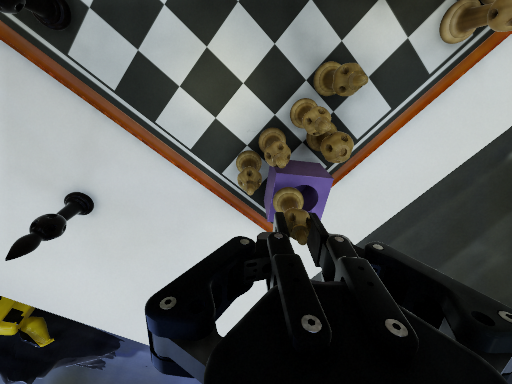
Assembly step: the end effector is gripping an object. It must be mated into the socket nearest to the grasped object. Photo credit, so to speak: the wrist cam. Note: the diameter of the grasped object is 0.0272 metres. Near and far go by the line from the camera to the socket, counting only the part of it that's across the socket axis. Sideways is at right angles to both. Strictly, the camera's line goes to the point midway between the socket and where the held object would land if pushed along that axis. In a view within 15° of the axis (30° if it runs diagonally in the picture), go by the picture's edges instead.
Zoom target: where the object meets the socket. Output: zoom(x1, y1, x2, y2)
zoom(210, 150, 350, 290)
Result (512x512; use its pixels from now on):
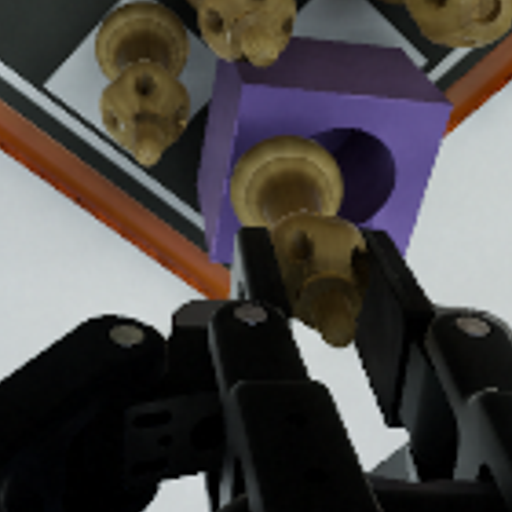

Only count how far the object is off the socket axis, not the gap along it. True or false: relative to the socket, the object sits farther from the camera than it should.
False

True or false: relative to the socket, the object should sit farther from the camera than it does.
True

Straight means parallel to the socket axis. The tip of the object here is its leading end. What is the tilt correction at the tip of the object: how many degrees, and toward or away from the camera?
8° toward the camera

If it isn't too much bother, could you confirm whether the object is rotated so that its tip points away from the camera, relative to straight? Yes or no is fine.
Yes

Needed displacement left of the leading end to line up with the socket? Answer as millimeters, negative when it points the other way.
-12

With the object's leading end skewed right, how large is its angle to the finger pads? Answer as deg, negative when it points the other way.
-1

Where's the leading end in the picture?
(284, 185)

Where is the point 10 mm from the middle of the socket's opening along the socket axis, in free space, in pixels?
(347, 201)

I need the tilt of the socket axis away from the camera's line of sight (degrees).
33

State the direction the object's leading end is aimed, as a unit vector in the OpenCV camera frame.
[0.00, -0.34, 0.94]

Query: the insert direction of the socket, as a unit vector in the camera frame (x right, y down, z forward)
[-0.05, -0.46, 0.89]

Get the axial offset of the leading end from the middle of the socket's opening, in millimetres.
6

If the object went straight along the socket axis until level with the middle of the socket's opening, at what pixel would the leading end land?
(280, 174)
